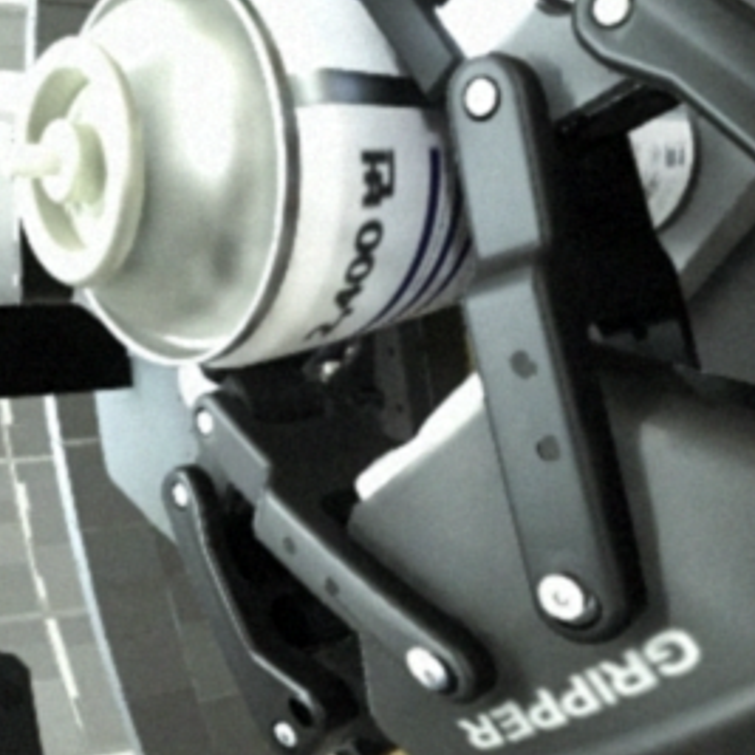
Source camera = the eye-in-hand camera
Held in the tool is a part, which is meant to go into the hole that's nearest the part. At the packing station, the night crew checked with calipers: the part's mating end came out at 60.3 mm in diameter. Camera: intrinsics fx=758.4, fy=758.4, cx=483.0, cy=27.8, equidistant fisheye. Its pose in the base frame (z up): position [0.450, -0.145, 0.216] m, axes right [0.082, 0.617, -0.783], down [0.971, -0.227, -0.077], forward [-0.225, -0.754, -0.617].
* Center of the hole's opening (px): (626, 150)
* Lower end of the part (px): (606, 150)
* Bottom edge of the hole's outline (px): (630, 242)
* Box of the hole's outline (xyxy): [562, 58, 701, 241]
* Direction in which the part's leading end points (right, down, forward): [0.52, 0.12, 0.85]
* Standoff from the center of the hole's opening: 10 mm
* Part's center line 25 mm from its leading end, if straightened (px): (550, 152)
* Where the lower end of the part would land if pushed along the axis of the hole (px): (627, 148)
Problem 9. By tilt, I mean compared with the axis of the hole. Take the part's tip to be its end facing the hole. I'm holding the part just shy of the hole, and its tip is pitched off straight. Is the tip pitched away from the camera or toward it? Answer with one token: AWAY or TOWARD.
AWAY
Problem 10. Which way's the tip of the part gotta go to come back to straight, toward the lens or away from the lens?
Toward
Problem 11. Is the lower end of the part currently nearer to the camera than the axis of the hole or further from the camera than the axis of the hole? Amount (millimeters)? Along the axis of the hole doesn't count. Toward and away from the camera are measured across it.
0 mm
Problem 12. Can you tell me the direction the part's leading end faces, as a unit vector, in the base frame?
[-0.03, -0.35, -0.94]
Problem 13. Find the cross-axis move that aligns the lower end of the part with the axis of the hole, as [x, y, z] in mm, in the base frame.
[0.4, -0.5, 0.0]
